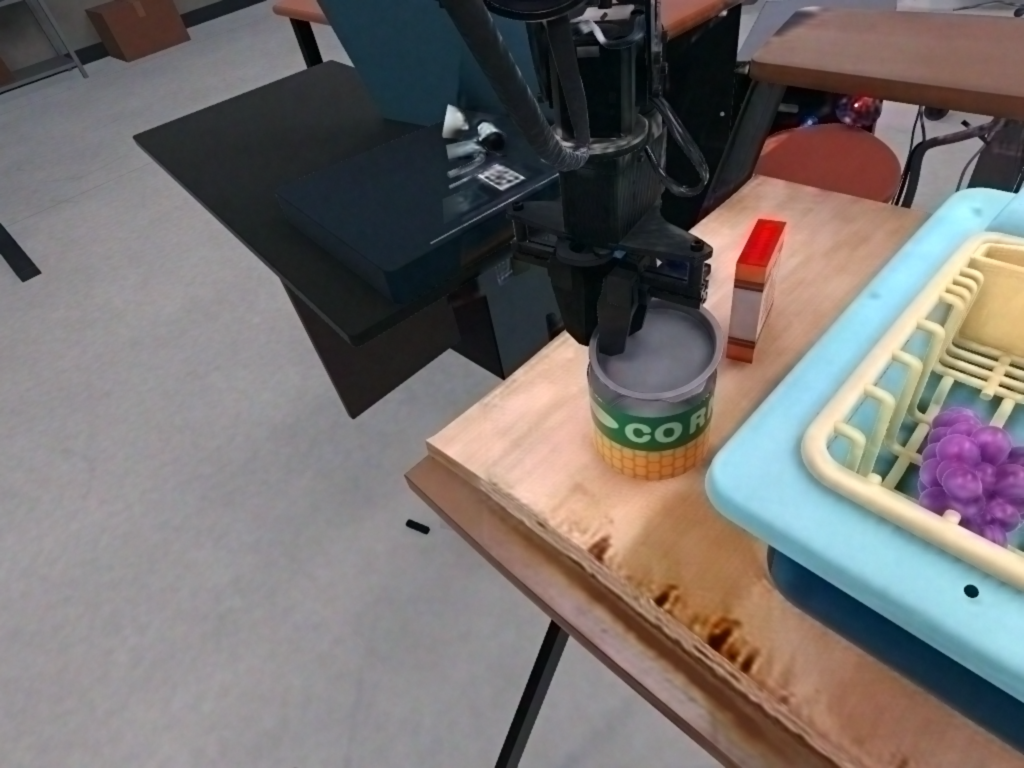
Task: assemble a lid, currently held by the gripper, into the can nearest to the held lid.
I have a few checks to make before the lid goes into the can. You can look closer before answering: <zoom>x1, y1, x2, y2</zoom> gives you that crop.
<zoom>540, 240, 770, 470</zoom>
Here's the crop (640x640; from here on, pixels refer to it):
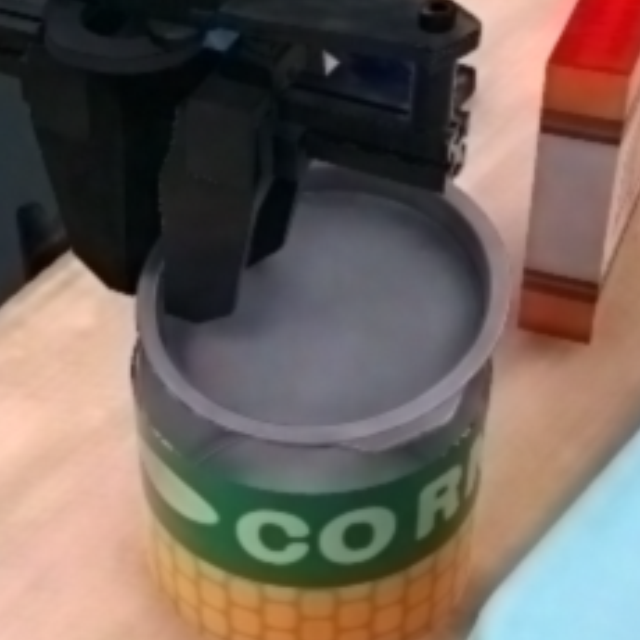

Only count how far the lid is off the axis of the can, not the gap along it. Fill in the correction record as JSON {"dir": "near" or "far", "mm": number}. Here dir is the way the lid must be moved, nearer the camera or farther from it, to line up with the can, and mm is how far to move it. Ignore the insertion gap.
{"dir": "near", "mm": 1}

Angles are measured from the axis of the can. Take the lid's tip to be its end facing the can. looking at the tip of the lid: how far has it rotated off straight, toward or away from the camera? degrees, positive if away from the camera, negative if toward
+10°

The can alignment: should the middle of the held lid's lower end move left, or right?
left

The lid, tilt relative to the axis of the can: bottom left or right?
right
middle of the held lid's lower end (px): (320, 317)
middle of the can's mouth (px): (307, 369)
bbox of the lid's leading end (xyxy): [163, 197, 484, 449]
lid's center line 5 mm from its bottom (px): (318, 300)
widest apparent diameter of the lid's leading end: 323 px
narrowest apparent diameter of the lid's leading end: 250 px
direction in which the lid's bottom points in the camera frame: [0.24, 0.56, 0.79]
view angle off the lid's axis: 37 degrees
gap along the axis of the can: 12 mm
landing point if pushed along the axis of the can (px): (319, 364)
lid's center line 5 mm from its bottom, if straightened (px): (320, 296)
